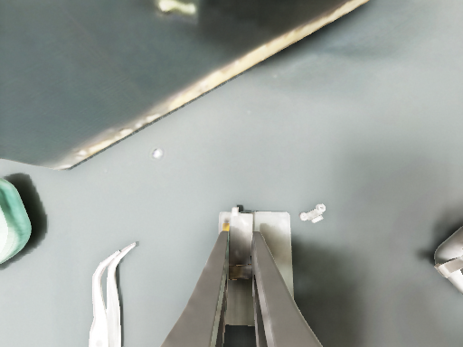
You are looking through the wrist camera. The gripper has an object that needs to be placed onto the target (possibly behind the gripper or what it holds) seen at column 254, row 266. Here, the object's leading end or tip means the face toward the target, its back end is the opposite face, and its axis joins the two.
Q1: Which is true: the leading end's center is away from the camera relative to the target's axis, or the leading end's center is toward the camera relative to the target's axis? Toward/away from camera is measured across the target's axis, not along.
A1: Toward
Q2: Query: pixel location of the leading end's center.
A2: (240, 243)
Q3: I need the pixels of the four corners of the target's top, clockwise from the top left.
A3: (218, 211), (290, 212), (295, 328), (216, 324)
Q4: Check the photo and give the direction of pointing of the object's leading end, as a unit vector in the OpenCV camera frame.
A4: [0.04, 0.16, 0.99]
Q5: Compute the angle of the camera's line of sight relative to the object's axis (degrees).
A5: 13
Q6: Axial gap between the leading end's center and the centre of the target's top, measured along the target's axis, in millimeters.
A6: 2 mm
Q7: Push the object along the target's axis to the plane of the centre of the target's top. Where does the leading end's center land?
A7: (240, 242)
